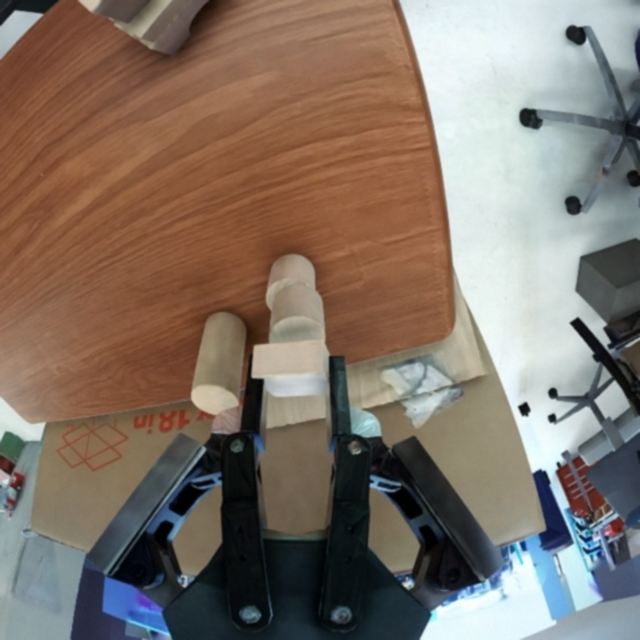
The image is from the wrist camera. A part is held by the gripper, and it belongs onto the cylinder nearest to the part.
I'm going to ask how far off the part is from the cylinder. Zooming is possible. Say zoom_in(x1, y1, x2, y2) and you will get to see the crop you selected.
zoom_in(220, 280, 360, 420)
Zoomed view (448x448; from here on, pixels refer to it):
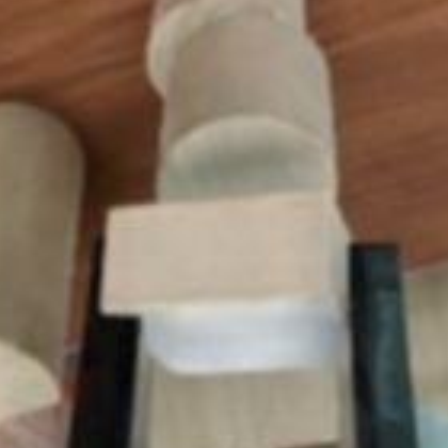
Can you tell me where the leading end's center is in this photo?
[244, 240]
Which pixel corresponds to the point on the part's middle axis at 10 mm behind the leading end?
[242, 308]
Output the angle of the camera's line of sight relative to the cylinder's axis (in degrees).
41
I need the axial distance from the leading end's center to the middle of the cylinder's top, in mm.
18
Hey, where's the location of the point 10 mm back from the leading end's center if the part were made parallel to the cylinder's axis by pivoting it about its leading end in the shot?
[243, 293]
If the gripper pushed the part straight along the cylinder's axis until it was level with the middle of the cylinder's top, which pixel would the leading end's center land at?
[247, 157]
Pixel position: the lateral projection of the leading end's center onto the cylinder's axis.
[244, 275]
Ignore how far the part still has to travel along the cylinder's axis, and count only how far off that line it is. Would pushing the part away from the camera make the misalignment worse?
No
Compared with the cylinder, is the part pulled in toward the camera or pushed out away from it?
Pulled in
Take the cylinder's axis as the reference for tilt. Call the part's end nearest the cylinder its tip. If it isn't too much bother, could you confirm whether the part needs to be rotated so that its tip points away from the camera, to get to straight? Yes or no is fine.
Yes
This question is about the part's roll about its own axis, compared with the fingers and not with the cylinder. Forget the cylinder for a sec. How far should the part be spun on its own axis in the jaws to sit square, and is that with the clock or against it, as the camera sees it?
15 degrees with the clock
